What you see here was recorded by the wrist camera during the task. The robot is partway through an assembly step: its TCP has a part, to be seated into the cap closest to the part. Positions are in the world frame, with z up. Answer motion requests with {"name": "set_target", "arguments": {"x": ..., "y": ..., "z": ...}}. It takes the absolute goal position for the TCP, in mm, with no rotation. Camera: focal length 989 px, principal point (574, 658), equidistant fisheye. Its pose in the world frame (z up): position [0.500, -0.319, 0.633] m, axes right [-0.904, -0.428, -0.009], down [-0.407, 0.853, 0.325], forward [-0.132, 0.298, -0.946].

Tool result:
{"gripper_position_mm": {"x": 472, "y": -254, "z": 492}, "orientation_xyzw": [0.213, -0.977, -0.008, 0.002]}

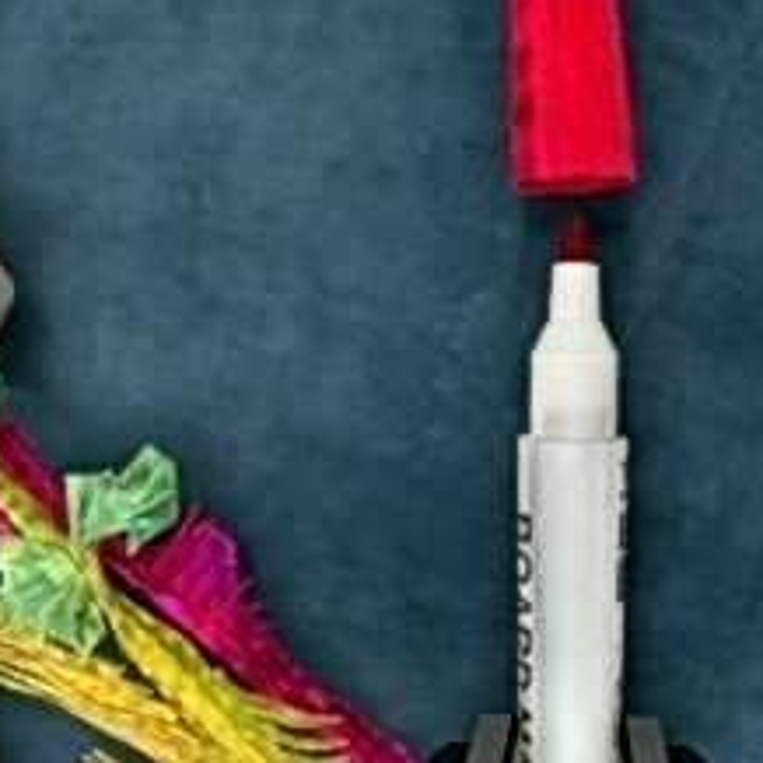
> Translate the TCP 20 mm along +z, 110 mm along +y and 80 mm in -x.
{"name": "set_target", "arguments": {"x": 392, "y": -144, "z": 512}}
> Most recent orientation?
[0.213, -0.977, -0.008, 0.002]
